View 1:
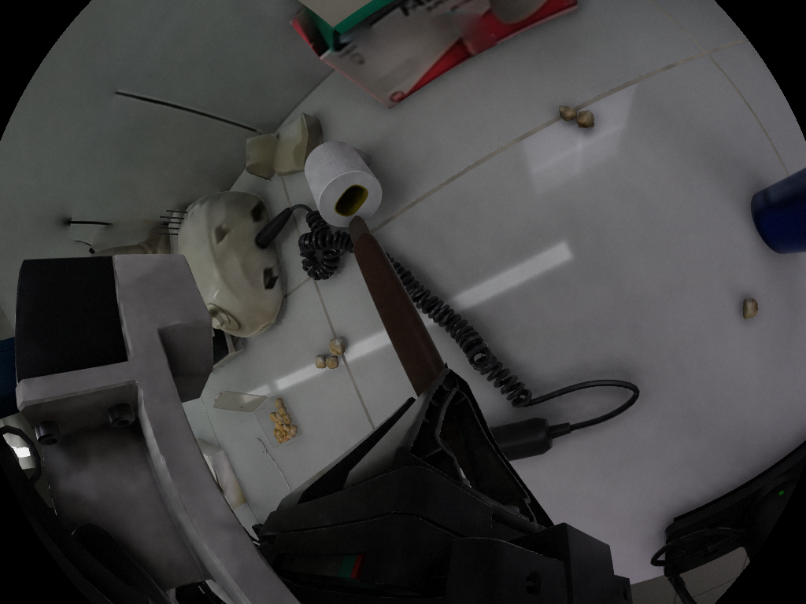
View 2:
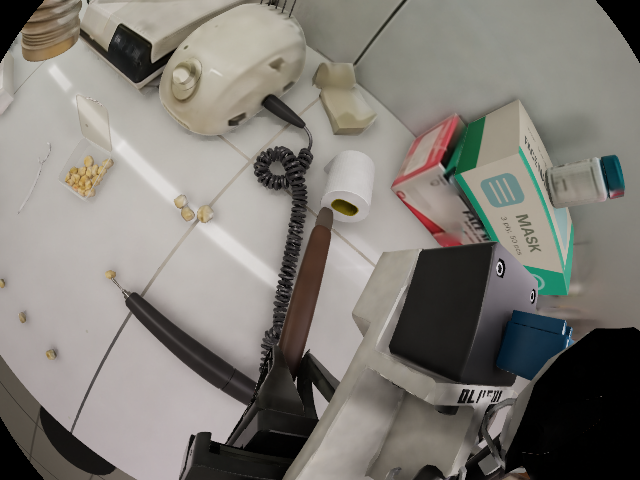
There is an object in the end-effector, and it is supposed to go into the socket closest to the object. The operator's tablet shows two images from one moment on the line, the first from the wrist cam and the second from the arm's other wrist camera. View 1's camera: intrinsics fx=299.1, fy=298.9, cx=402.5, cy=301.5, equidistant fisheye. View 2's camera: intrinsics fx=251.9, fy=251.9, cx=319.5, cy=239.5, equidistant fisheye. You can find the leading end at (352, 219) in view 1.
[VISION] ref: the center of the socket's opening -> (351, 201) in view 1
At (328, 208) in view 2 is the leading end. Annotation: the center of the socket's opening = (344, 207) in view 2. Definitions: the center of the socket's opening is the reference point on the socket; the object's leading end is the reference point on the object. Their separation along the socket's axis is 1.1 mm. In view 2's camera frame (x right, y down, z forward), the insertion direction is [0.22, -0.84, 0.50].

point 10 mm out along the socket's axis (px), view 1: (356, 209)
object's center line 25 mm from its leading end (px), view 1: (363, 242)
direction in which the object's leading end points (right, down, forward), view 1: [-0.39, -0.76, 0.53]
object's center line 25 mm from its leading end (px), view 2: (322, 230)
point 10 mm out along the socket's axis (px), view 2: (342, 216)
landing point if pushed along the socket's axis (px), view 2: (328, 207)
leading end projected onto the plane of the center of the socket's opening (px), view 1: (352, 218)
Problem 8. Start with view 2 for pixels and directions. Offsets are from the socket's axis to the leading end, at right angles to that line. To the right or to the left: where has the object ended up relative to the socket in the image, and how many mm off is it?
To the left, 14.0 mm
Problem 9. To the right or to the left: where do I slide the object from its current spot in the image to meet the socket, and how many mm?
To the right, 14.0 mm
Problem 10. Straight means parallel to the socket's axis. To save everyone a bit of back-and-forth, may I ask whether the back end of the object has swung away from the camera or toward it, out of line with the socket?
Toward
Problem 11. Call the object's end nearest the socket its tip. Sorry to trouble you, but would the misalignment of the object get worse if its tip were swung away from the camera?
Yes
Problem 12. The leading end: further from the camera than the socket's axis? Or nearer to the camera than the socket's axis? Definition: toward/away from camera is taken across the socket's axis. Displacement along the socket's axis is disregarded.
further
